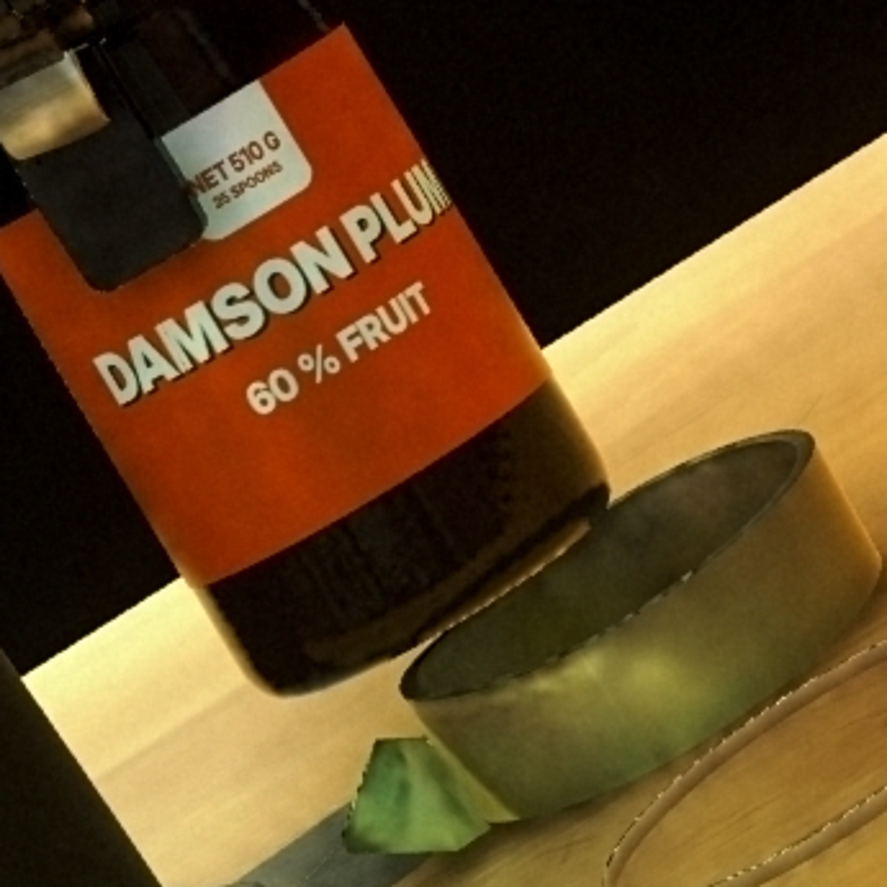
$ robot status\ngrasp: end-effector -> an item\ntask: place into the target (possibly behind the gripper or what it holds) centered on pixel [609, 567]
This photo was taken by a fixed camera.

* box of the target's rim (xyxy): [424, 440, 798, 699]
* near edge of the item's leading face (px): (458, 626)
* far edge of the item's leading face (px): (436, 587)
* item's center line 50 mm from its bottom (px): (297, 355)
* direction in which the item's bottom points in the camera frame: [0.50, 0.86, 0.11]
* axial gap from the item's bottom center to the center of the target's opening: 6.2 mm
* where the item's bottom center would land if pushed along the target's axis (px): (467, 636)
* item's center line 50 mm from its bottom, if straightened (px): (286, 365)

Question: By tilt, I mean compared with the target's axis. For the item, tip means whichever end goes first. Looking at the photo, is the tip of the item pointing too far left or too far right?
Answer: It's pointing too far left.

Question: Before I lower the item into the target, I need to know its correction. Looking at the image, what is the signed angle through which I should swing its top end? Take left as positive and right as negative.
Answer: 3°

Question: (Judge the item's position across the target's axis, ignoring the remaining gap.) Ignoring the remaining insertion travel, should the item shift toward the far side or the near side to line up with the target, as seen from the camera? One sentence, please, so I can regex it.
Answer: It should shift toward the near side.

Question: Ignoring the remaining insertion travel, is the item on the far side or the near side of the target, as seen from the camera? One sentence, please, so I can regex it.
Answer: It is on the far side.

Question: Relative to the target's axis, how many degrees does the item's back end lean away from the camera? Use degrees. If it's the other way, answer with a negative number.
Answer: +5

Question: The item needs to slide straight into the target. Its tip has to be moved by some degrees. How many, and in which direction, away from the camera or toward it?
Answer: 5 degrees, away from the camera.
